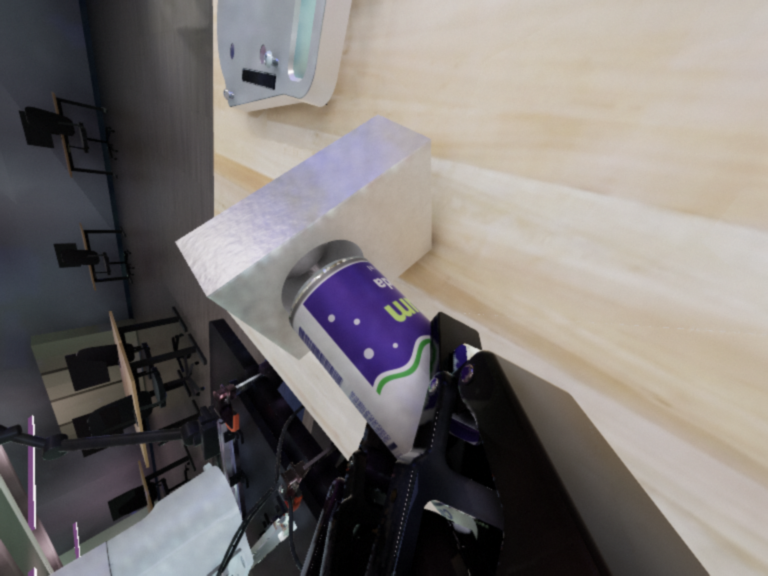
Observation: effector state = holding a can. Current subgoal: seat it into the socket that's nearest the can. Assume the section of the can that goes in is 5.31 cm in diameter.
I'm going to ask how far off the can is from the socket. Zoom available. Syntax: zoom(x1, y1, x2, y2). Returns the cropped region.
zoom(190, 200, 510, 520)
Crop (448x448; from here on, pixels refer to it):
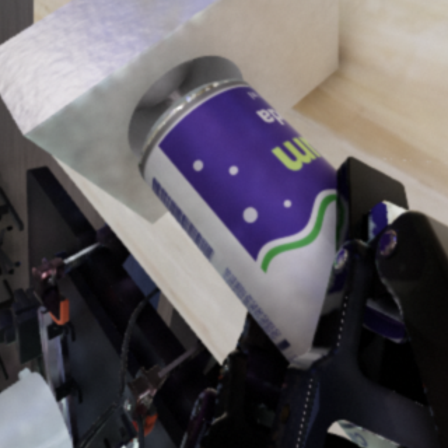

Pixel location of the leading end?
[192, 124]

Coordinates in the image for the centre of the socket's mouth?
[191, 114]

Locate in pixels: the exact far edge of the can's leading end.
[208, 140]

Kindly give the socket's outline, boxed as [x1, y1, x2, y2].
[127, 55, 243, 165]

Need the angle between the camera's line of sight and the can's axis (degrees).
64.4

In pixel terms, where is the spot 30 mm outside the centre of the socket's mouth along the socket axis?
[236, 161]

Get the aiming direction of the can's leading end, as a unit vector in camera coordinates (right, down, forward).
[-0.67, -0.67, 0.30]

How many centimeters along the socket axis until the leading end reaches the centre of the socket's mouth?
0.67 cm

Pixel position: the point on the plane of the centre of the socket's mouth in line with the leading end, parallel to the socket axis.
[182, 114]

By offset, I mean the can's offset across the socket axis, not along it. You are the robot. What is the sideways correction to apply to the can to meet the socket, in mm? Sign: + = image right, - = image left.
+2.5 mm

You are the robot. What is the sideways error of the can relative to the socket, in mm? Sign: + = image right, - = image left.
-2.5 mm

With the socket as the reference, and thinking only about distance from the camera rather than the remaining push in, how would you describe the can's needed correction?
Further from the camera

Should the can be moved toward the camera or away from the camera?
away from the camera

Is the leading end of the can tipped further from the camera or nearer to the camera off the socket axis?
Nearer

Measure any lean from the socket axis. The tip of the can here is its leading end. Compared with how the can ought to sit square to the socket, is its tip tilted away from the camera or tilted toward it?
Toward it
